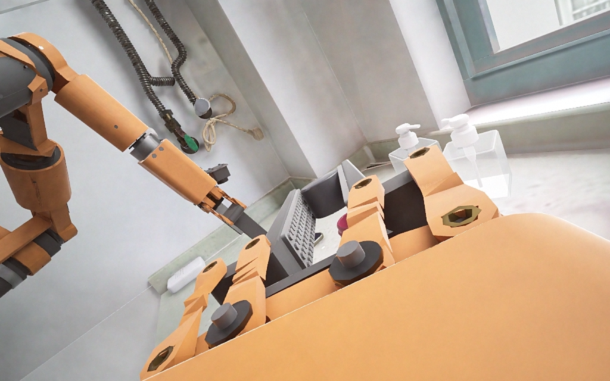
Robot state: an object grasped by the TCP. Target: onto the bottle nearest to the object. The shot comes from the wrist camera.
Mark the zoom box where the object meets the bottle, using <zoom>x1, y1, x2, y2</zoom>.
<zoom>300, 170, 410, 280</zoom>
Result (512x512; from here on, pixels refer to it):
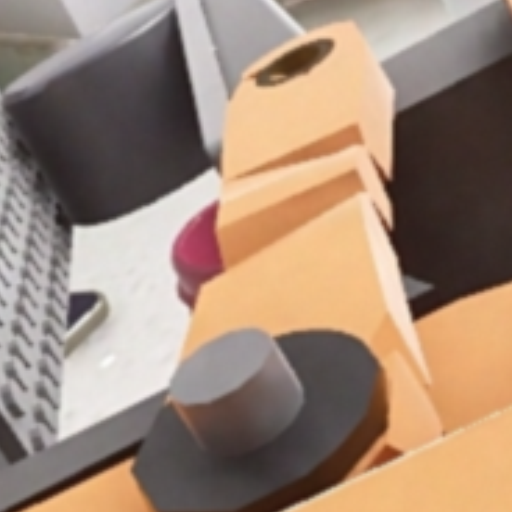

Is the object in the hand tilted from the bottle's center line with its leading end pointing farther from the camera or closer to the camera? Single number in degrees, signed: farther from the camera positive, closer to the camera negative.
-11

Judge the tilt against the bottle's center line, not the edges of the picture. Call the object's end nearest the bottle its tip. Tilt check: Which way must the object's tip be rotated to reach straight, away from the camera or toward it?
The tip must be rotated 11° away from the camera.

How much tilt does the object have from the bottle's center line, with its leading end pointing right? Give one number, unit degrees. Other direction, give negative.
1

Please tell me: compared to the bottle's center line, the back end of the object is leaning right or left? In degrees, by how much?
1 degree left

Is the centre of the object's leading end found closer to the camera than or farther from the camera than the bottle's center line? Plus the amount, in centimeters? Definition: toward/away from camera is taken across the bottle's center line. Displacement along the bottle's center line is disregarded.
0.7 cm closer

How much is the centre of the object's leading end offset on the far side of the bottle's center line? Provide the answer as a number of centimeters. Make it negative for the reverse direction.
-0.7

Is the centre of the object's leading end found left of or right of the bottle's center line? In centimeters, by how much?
0.6 cm left

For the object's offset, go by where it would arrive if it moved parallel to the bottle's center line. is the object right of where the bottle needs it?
no

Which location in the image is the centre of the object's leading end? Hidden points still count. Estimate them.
(161, 172)

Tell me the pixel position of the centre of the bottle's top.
(241, 223)

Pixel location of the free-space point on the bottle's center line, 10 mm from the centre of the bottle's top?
(208, 162)

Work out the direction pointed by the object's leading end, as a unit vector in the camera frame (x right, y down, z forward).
[0.50, 0.86, 0.10]

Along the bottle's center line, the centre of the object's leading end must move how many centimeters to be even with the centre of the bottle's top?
1.5 cm

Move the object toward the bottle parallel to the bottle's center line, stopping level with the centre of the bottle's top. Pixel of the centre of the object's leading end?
(213, 266)
